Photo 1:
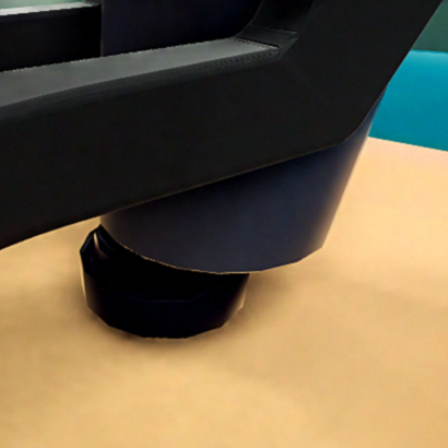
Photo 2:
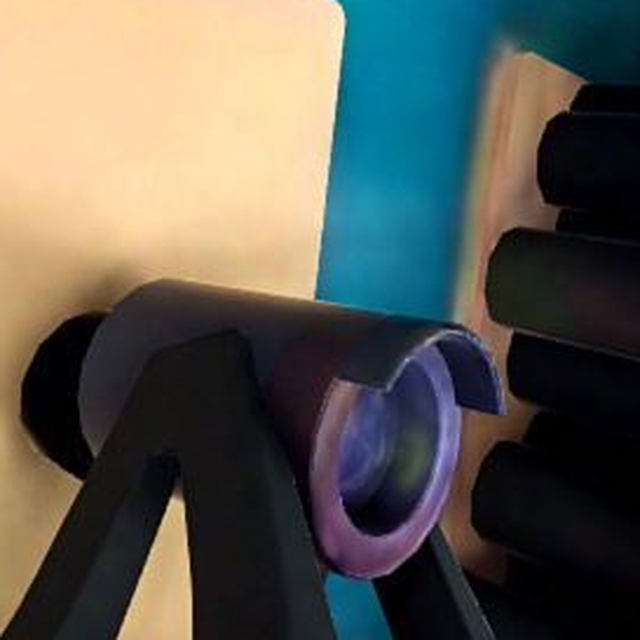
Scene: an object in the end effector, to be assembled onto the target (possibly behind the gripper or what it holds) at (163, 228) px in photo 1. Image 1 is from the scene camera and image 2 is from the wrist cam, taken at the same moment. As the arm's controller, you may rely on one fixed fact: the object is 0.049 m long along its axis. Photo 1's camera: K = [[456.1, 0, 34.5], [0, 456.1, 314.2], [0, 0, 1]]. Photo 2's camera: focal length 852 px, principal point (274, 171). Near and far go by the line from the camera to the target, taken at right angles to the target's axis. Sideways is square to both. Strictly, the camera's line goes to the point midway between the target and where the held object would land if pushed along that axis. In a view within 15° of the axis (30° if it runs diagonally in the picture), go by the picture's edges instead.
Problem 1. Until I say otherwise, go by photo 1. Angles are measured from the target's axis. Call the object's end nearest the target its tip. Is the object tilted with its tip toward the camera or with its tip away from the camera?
It's tilted 2° with its tip toward the camera.
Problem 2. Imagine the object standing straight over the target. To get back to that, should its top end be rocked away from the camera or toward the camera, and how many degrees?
Toward the camera, 2 degrees.
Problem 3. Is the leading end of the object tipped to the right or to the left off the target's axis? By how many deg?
3° left
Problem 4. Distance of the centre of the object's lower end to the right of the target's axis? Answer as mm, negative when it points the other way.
5.7
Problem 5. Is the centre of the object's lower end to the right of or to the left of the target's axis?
right
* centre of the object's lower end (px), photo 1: (206, 214)
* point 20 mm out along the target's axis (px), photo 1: (171, 79)
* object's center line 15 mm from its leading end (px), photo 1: (227, 102)
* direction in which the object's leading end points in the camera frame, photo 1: [0.07, 0.77, 0.64]
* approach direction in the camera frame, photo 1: [0.14, 0.74, 0.65]
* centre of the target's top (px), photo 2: (130, 405)
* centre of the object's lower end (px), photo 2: (161, 377)
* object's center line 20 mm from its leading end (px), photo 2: (254, 405)
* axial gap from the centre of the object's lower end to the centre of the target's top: 1.6 mm
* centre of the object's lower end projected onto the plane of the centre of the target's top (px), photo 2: (154, 374)
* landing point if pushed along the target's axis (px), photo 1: (205, 224)
